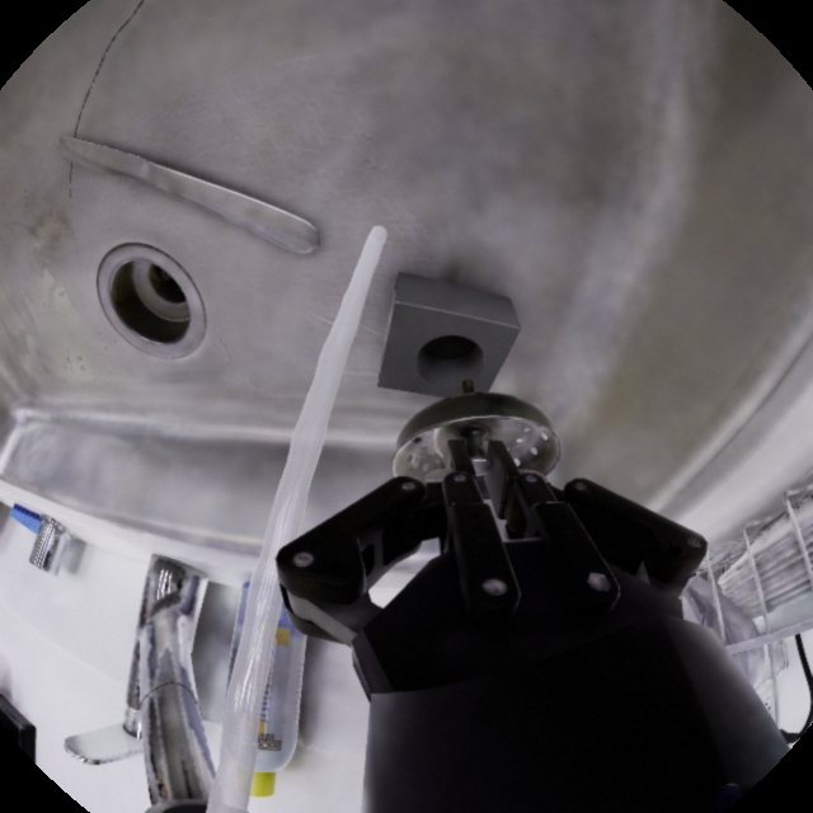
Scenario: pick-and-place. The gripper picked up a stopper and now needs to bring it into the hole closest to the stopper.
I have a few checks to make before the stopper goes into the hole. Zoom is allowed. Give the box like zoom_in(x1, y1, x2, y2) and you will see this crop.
zoom_in(340, 250, 560, 470)
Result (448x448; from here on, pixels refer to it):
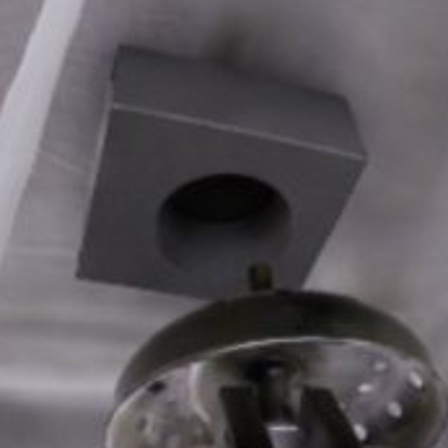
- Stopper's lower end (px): [258, 269]
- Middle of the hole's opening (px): [224, 229]
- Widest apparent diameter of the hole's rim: 140 px
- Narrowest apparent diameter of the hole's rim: 105 px
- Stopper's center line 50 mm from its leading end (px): [278, 436]
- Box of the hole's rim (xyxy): [154, 173, 294, 279]
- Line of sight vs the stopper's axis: 49 deg
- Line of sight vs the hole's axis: 42 deg
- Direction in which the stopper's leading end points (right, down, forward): [0.01, -0.79, 0.61]
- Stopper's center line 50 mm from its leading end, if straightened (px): [276, 429]
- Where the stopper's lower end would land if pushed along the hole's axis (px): [251, 211]
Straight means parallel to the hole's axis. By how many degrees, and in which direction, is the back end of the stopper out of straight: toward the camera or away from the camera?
4°, away from the camera
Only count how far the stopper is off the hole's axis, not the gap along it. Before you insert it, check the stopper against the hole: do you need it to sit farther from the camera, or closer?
Farther
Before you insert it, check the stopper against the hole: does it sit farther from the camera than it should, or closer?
Closer
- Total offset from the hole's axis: 10 mm
